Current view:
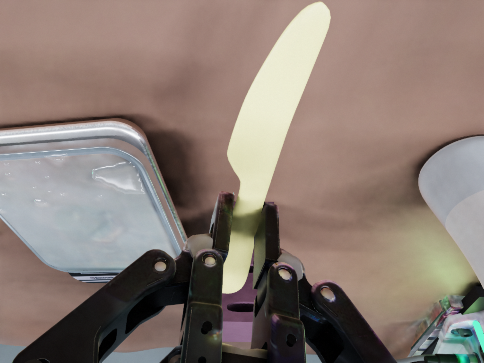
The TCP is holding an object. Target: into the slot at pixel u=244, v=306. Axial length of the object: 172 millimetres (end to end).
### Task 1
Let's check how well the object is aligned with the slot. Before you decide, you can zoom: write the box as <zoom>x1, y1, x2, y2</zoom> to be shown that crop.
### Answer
<zoom>160, 220, 280, 340</zoom>
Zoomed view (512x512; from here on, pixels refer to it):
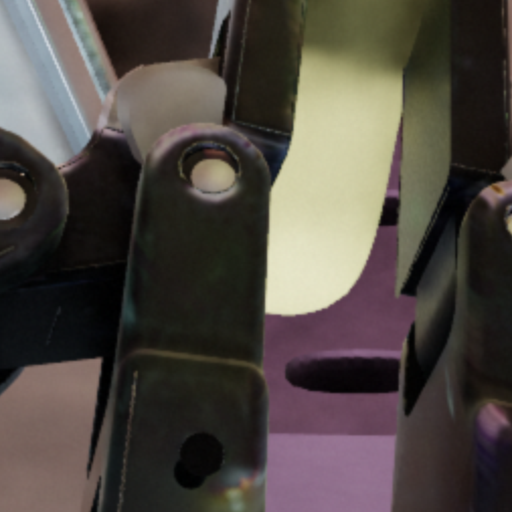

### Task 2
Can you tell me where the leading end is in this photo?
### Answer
(269, 306)

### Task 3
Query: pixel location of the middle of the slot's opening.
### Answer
(360, 371)

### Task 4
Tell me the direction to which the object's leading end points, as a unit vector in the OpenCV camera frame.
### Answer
[-0.21, 0.75, 0.63]

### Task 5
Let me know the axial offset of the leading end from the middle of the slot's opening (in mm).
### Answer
21.1 mm

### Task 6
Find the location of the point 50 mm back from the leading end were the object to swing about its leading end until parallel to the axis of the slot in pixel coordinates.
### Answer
(231, 110)

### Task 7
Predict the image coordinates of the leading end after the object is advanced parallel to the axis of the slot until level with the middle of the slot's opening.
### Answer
(281, 372)

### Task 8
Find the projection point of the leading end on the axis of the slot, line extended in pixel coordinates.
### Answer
(352, 305)

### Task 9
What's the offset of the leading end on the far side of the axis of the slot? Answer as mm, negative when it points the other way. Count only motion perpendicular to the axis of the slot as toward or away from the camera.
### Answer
2.2

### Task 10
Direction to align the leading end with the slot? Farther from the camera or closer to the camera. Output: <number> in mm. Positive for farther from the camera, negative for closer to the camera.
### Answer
-2.2

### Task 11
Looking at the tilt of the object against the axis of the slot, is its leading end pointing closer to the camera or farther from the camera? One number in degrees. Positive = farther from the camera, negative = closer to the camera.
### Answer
-1

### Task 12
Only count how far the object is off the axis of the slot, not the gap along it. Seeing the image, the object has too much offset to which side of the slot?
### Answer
The left

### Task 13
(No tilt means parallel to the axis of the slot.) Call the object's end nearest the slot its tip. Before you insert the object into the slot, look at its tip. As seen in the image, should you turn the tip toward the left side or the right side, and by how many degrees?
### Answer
The right side, 16 degrees

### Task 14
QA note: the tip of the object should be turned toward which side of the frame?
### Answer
Right
